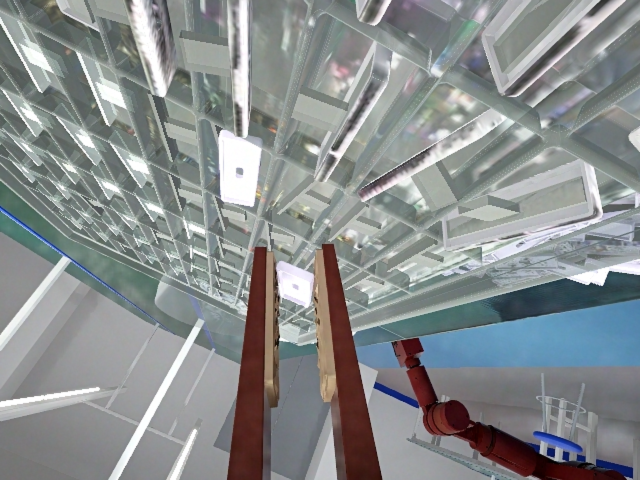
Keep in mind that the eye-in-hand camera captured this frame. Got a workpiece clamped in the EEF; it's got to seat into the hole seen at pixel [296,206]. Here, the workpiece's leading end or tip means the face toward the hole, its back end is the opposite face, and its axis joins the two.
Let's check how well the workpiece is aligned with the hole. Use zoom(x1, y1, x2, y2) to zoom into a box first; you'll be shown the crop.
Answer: zoom(180, 90, 430, 340)
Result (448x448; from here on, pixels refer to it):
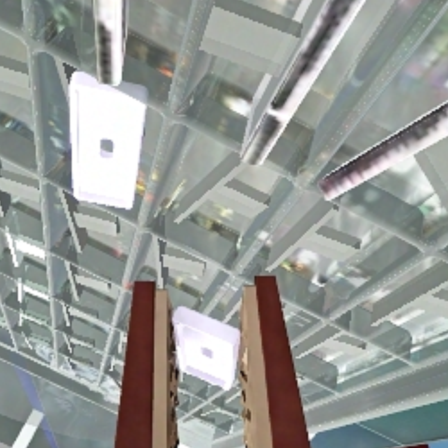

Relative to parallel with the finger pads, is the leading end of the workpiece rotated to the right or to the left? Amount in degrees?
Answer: 26.2° right

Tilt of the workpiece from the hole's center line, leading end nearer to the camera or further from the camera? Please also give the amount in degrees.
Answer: 1.8° nearer

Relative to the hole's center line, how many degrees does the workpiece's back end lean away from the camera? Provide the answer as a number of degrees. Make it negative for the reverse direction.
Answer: +1.8

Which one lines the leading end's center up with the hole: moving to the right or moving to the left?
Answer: Left

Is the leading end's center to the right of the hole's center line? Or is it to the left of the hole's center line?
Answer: Right

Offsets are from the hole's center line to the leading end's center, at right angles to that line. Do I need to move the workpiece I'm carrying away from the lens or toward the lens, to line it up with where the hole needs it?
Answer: I need to move it toward the lens.

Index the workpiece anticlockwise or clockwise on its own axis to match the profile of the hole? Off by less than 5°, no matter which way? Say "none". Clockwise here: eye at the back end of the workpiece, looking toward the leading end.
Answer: Clockwise
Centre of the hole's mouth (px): (208, 209)
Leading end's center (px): (210, 345)
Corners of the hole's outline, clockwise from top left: (173, 121), (296, 185), (232, 271), (143, 226)
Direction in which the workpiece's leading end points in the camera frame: [0.38, -0.84, 0.38]
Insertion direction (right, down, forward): [0.37, -0.83, 0.41]

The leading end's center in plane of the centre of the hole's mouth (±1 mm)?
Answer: No
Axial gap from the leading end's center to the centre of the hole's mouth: 18 mm
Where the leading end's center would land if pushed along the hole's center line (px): (244, 270)
